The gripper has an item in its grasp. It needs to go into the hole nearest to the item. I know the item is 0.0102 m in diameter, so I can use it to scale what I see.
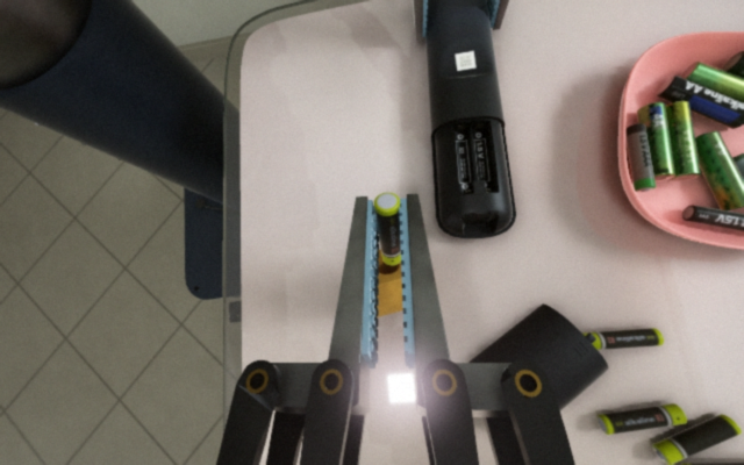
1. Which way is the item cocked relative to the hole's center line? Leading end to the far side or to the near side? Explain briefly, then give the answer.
If it were straight, the item would be seen about 41° from end-on
It's seen about 31° from end-on
Its rear end leans 41 - 31 = 10° to the near side, so its leading end points to the far side
Answer: Far side
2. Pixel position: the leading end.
(392, 258)
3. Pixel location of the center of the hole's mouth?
(387, 264)
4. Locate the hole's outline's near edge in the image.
(387, 274)
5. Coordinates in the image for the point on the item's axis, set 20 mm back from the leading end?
(390, 236)
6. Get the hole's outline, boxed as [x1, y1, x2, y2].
[374, 254, 399, 274]
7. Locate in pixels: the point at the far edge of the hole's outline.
(386, 254)
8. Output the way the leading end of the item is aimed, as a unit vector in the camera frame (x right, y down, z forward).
[0.10, 0.58, 0.81]
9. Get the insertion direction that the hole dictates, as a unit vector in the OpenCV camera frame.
[0.09, 0.72, 0.69]
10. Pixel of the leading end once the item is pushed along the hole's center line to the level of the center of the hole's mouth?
(392, 264)
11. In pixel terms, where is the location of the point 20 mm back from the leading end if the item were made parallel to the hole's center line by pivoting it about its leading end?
(390, 229)
